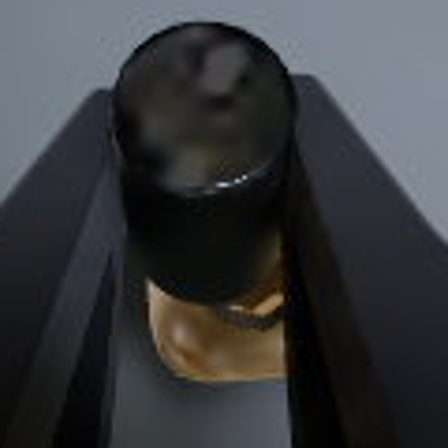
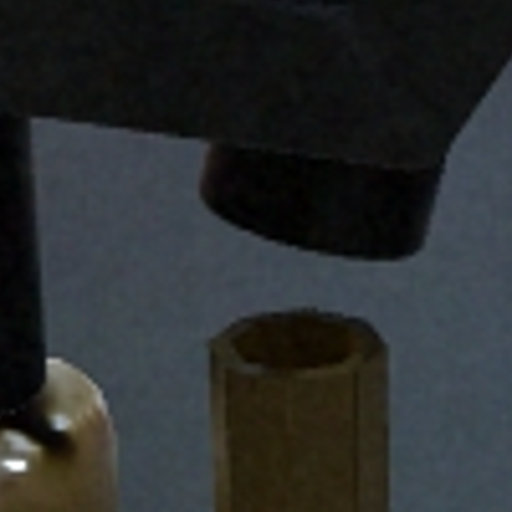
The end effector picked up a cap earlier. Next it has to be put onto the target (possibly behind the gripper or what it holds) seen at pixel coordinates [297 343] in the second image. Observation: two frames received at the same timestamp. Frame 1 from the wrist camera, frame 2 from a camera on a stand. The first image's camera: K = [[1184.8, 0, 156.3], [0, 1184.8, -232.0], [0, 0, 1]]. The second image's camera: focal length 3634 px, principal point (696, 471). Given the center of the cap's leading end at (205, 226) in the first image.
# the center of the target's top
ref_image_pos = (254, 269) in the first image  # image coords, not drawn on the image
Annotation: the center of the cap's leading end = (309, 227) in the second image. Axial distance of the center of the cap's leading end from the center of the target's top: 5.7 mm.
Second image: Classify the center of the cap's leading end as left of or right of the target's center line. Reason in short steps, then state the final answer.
Leading end at (309, 227), target at (297, 343)
Gap along the axis ≈ 5.7 mm
Pushed straight on, it lands at (311, 305)
Its miss has a component of 15.1 px right
Scale that way ≈ 14.89 px/mm
Offset = 15.1 / 14.89 = 1.0 mm
Final answer: right
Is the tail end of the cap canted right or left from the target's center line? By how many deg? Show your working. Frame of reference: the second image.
Leading end at (309, 227)
10 mm back along its center line: (343, 85)
If it were straight, that would be at (305, 87)
The difference has a component of 38.1 px right
At about 15.07 px/mm, that's 38.1 / 15.07 = 2.5 mm
Its tail end leans asin(2.5 / 10) = 14° that way, so its leading end points left
Final answer: right, 14°
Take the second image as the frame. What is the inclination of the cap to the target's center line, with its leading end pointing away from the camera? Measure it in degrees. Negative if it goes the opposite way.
-8
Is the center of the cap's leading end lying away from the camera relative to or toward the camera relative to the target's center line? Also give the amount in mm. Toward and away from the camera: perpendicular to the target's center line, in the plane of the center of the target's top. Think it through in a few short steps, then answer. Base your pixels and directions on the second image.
Leading end at (309, 227), target at (297, 343)
Gap along the axis ≈ 5.7 mm
Pushed straight on, it lands at (311, 305)
Its miss has a component of 38.3 px away from the camera
Scale that way ≈ 5.95 px/mm
Offset = 38.3 / 5.95 = 6.4 mm
Final answer: away, 6.4 mm
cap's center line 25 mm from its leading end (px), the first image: (204, 124)
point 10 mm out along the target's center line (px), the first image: (259, 268)
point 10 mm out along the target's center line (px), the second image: (293, 204)
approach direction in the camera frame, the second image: [-0.02, 0.90, 0.44]
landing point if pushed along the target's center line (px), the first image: (204, 228)
